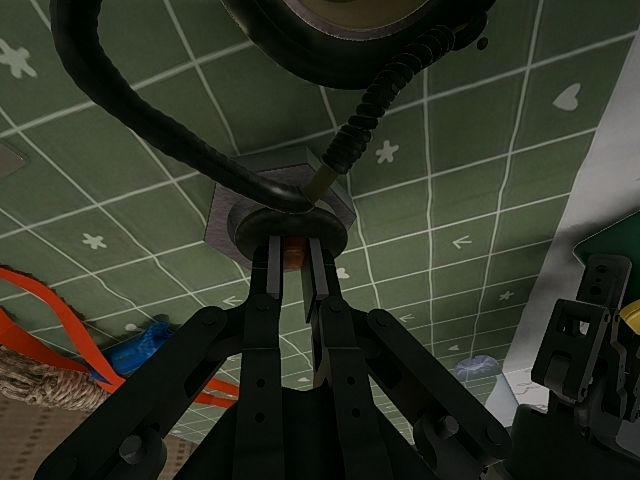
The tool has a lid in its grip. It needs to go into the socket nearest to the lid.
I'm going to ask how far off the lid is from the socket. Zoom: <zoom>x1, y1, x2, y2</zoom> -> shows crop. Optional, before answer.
<zoom>150, 40, 410, 300</zoom>
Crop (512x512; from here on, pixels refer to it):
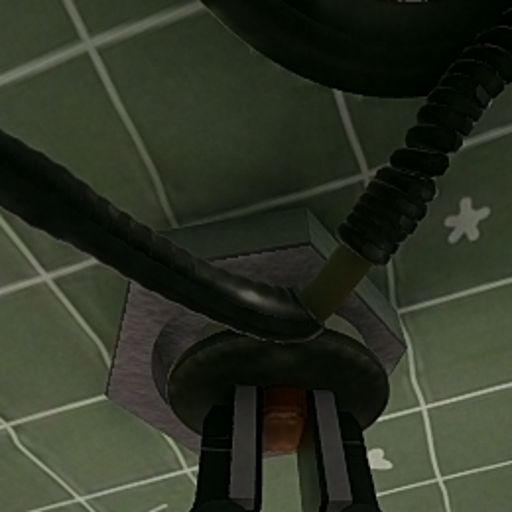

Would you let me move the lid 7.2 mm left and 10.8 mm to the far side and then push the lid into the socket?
No. Tilt the lid's tail end 13 degrees to the near side, pivoting on its leading end. Then make that move, and slide it straight in.

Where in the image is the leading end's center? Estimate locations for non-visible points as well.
(280, 360)

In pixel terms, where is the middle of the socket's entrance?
(255, 373)

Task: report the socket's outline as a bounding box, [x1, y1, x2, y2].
[151, 288, 354, 440]

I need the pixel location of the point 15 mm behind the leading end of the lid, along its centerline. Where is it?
(280, 405)

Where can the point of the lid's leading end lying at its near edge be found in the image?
(280, 300)

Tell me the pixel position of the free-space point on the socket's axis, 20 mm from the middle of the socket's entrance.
(255, 421)

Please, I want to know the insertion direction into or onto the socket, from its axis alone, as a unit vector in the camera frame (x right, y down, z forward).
[-0.10, -0.69, 0.72]

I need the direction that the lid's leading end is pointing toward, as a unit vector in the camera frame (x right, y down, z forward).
[-0.06, -0.84, 0.55]

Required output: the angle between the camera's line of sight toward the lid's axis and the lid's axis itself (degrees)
53

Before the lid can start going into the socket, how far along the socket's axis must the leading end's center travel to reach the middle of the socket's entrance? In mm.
6.8 mm

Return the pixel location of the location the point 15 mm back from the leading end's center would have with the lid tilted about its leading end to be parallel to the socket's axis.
(281, 397)

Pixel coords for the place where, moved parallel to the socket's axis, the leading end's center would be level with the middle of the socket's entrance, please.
(279, 345)
